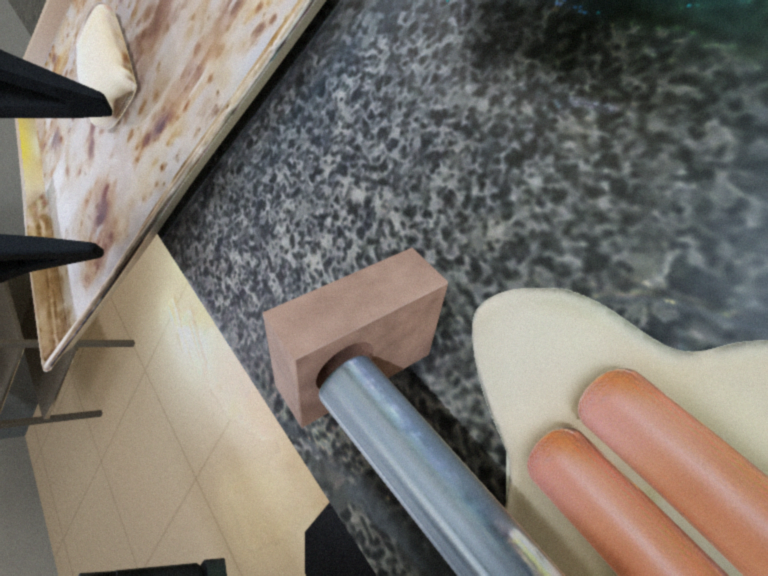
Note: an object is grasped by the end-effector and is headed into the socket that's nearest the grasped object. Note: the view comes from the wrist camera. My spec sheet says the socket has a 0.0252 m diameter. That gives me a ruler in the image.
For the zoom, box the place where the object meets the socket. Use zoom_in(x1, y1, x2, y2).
zoom_in(280, 256, 600, 576)
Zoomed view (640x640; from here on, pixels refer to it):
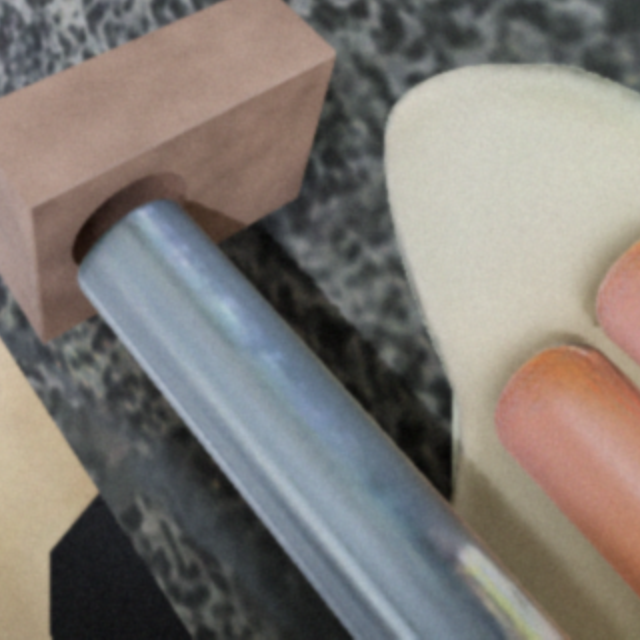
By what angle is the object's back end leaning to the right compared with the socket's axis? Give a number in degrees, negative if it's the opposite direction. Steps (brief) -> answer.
Leading end at (128, 243)
50 mm back along its center line: (316, 466)
If it were straight, that would be at (299, 477)
The difference has a component of 19.6 px to the right
At about 6.45 px/mm, that's 19.6 / 6.45 = 3.0 mm
Its back end leans asin(3.0 / 50) = 3° that way, so its leading end points to the left
Answer: 3
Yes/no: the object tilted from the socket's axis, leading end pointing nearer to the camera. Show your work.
If it were straight, the object would be seen about 64° from end-on
It's seen about 68° from end-on
Its back end leans 68 - 64 = 4° further from the camera, so its leading end points nearer to the camera
Answer: yes
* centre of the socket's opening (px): (131, 221)
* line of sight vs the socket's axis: 63 deg
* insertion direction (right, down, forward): [-0.58, -0.63, 0.52]
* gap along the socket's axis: 3.2 mm
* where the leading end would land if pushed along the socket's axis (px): (119, 230)
